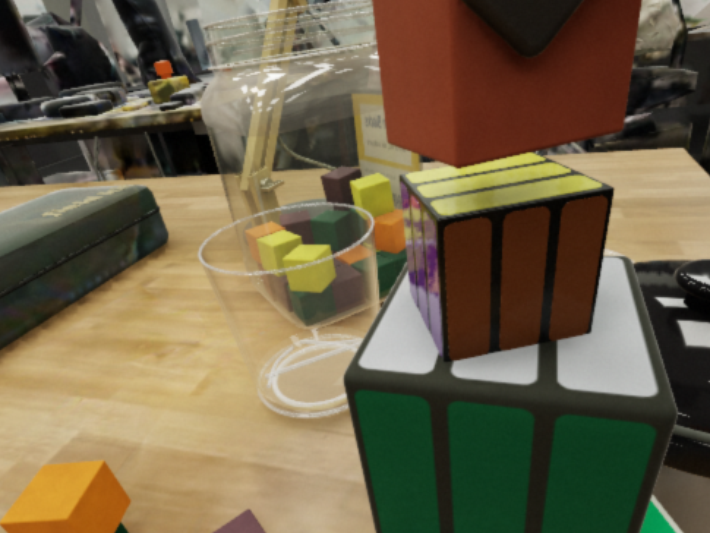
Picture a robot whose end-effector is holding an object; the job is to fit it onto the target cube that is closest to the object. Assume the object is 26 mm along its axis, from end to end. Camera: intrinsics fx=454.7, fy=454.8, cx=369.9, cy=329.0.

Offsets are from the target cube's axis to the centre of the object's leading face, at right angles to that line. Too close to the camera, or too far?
Too close.

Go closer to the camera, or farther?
Farther.
